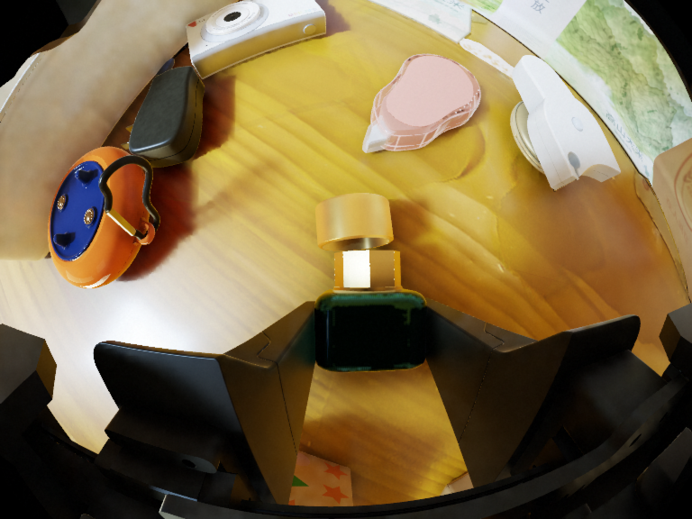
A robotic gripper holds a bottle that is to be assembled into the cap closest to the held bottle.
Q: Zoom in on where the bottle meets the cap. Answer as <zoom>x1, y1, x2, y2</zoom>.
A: <zoom>250, 230, 460, 440</zoom>
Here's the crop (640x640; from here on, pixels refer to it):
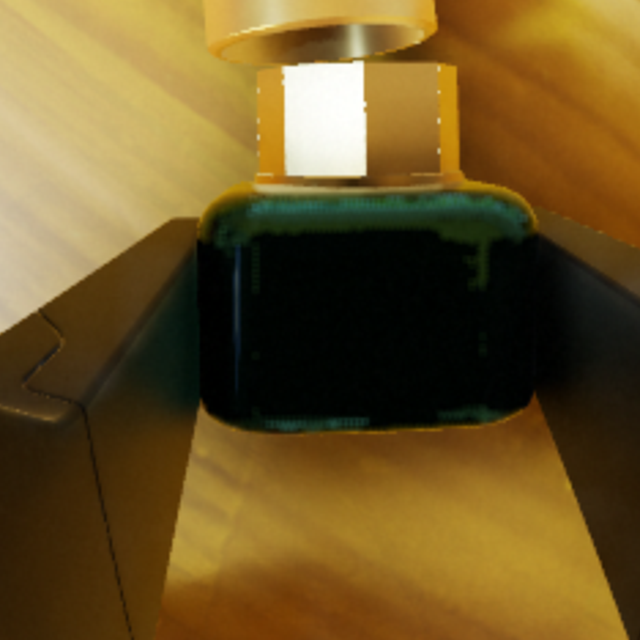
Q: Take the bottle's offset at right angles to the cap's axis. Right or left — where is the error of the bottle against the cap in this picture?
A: Right
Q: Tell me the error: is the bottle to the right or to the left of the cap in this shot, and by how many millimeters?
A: To the right, 4.2 millimeters
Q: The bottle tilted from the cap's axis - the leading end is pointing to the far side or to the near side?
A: Near side
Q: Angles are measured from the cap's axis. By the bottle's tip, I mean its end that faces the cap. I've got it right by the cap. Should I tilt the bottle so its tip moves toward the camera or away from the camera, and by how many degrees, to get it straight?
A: Tip away from the camera, 3°
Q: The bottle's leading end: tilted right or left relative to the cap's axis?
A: Right
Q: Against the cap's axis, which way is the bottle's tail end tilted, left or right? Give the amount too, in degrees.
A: Left, 5°
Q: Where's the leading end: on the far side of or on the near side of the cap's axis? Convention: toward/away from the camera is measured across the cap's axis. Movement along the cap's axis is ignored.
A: Near side
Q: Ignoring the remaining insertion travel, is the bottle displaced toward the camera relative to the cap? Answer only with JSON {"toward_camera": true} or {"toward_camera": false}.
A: {"toward_camera": true}
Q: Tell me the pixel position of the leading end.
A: [357, 66]
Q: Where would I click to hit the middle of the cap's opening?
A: [322, 45]
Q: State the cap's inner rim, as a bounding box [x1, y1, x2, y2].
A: [221, 23, 422, 63]
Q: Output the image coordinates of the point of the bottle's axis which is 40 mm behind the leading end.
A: [359, 376]
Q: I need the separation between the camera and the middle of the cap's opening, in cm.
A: 11.3 cm
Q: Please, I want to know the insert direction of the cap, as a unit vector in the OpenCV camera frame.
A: [-0.09, -0.99, 0.12]
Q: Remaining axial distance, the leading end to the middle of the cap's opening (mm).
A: 3.7 mm
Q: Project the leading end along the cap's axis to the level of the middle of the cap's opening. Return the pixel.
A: [354, 37]
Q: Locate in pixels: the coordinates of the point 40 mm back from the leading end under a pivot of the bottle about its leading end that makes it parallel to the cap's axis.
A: [386, 378]
